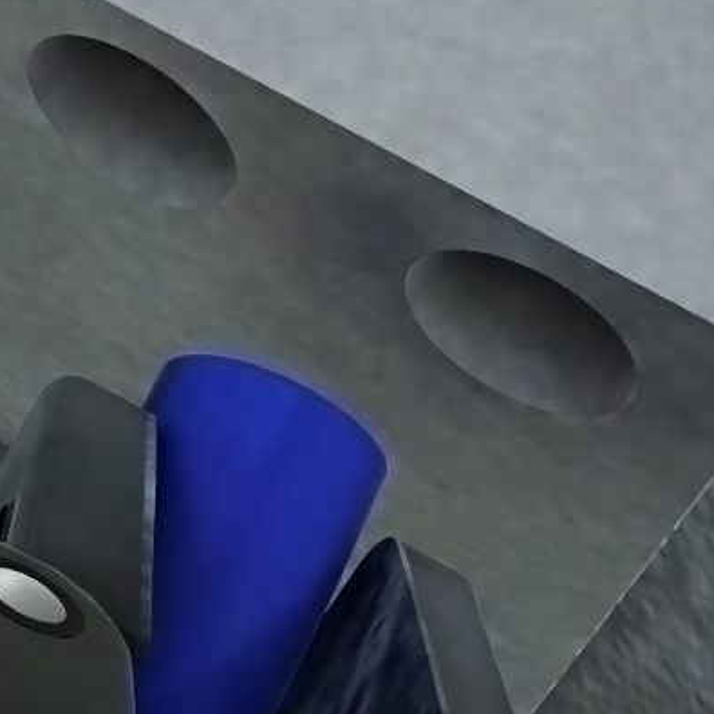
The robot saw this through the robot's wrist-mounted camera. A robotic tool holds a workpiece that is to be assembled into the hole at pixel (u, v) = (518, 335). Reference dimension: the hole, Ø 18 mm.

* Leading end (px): [276, 415]
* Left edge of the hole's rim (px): [409, 269]
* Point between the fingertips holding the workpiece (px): [177, 601]
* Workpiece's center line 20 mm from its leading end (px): [147, 681]
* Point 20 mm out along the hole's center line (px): [383, 563]
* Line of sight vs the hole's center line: 61°
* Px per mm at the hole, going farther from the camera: 6.9
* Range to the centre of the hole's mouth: 14.7 cm
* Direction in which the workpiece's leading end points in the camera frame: [0.43, -0.85, 0.30]
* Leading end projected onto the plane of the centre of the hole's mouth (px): [390, 238]
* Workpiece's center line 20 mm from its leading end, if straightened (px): [120, 659]

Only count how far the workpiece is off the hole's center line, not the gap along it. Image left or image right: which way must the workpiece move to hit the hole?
Image right

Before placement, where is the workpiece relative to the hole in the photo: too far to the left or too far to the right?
It's too far to the left.

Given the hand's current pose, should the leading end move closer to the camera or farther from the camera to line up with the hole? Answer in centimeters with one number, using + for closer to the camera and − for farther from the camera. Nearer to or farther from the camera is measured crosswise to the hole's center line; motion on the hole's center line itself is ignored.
-0.25

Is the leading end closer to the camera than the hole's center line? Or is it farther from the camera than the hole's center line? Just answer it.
Closer

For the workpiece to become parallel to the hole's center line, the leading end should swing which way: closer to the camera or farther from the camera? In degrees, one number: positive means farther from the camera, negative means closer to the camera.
4

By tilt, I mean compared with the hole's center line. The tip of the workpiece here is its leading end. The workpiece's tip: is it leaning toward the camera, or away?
toward

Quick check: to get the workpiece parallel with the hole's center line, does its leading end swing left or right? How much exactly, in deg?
Right, 6°

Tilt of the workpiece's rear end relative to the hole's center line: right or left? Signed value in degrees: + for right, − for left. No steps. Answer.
6
